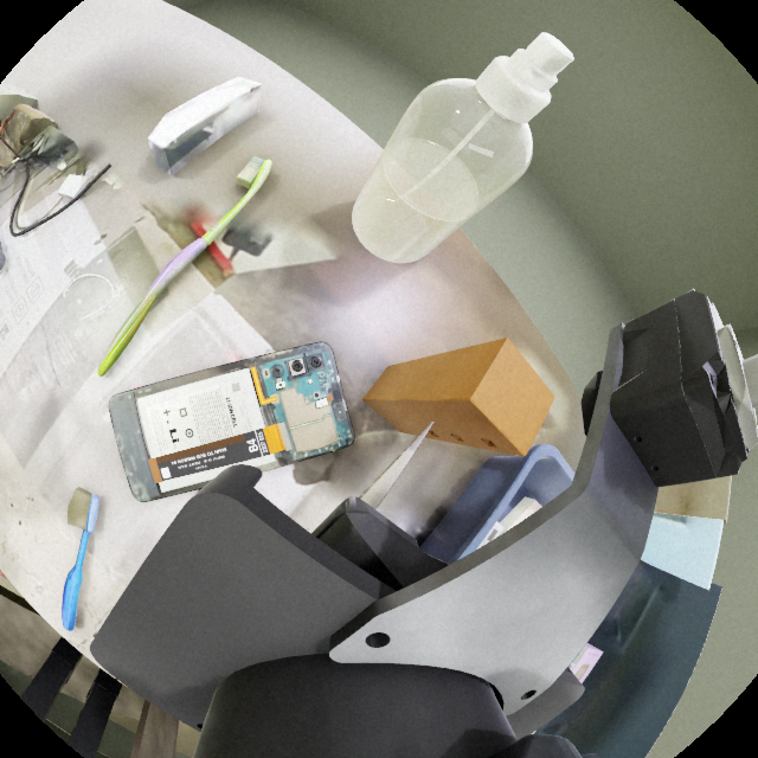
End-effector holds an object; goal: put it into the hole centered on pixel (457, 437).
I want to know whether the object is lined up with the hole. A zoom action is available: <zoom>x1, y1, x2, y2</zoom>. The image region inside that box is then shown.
<zoom>370, 360, 490, 480</zoom>
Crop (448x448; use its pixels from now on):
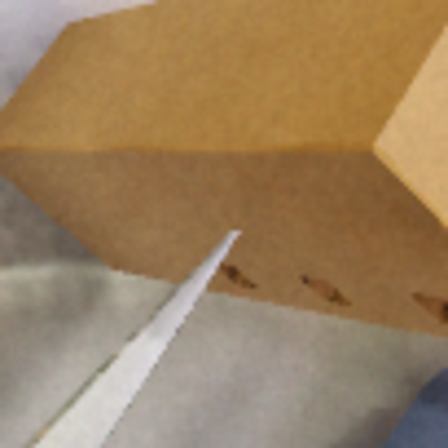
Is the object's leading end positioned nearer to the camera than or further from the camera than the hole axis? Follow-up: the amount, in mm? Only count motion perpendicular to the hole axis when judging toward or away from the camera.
10.5 mm nearer
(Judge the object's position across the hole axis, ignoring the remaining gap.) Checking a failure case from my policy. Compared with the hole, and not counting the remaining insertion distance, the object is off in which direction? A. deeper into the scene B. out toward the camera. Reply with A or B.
B
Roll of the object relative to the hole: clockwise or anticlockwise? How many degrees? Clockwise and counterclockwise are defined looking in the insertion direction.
Unclear from this view: probably between 2.0 degrees clockwise and 43.0 degrees anticlockwise. I'd look again from closer, or from another side.
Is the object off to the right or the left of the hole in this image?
The left
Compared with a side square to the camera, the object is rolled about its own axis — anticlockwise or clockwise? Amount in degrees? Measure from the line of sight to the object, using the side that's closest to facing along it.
Unclear from this view: somewhere between 26.0 degrees clockwise and 19.0 degrees anticlockwise. I'd look again from closer, or from another side.
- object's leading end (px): (235, 231)
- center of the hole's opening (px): (325, 291)
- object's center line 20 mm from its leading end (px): (139, 354)
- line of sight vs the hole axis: 74.5 degrees
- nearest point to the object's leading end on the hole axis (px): (314, 309)
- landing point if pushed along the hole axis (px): (248, 212)
